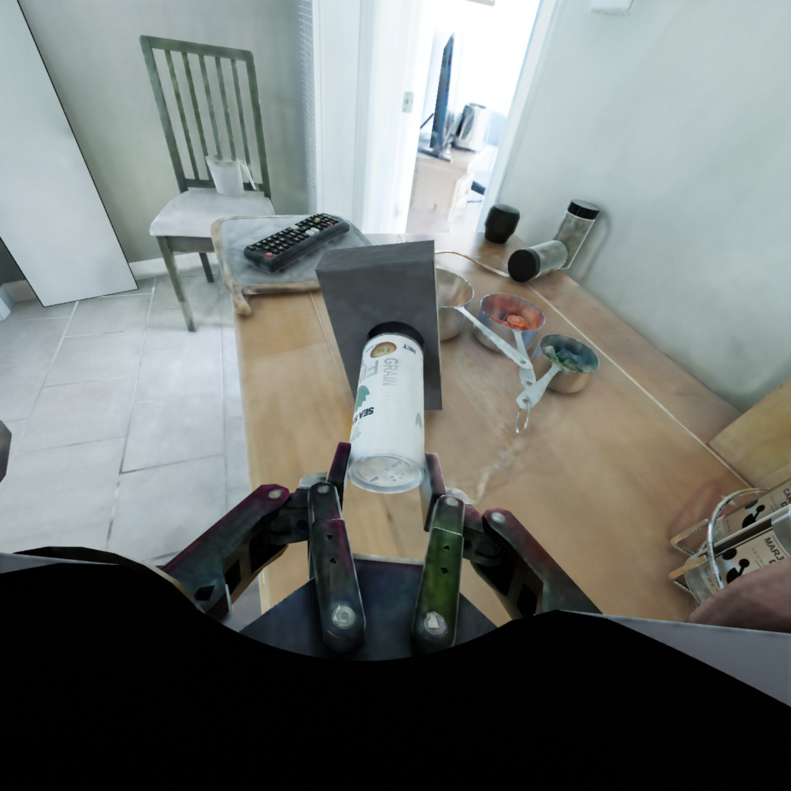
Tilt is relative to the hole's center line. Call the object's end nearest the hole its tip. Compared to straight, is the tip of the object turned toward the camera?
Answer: Yes
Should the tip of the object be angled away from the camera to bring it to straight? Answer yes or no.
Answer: yes
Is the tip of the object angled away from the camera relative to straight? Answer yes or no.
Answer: no
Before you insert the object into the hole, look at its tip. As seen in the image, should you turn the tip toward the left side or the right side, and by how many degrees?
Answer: The right side, 3 degrees
